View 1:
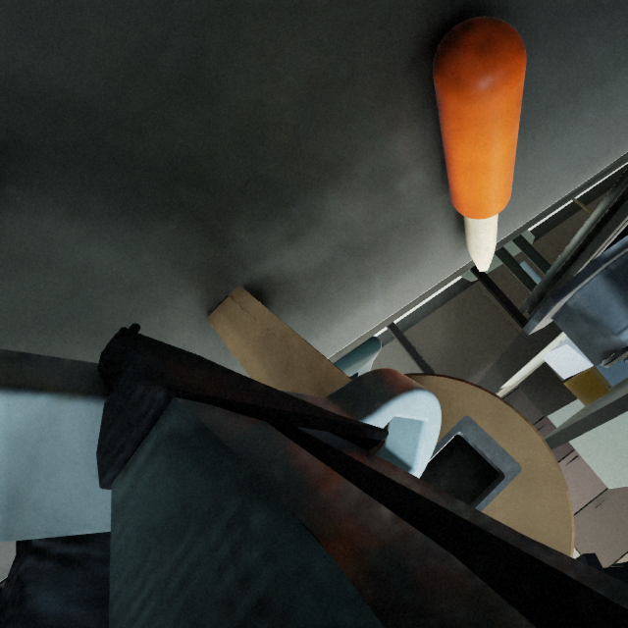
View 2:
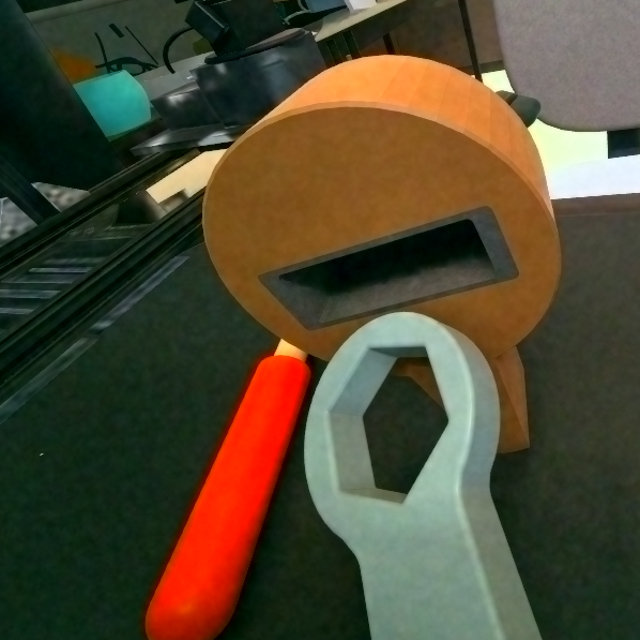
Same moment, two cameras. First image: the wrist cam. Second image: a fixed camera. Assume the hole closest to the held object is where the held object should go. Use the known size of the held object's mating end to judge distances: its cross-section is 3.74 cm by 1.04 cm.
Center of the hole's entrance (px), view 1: (422, 513)
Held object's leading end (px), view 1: (410, 454)
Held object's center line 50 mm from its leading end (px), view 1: (273, 452)
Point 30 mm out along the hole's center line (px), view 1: (416, 528)
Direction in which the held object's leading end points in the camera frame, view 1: [0.62, 0.20, 0.76]
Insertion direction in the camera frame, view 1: [0.22, 0.24, 0.95]
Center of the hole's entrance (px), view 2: (386, 276)
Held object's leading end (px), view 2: (375, 333)
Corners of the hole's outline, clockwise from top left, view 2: (276, 276), (470, 217), (498, 277), (319, 323)
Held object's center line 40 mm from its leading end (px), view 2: (432, 550)
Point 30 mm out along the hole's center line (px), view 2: (342, 421)
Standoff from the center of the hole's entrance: 3.1 mm
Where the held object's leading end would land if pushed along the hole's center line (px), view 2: (379, 322)
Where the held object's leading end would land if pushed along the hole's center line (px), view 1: (411, 454)
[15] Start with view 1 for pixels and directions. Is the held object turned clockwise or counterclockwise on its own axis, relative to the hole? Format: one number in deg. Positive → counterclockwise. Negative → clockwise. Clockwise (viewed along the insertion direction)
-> 13
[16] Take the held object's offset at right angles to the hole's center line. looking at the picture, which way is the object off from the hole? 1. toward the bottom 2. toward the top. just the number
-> 2
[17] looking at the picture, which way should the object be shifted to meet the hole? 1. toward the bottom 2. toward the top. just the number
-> 1
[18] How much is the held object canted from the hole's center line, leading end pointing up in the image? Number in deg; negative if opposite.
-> 0
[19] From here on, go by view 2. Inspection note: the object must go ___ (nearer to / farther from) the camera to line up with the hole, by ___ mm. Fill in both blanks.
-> Nearer to, 14.1 mm
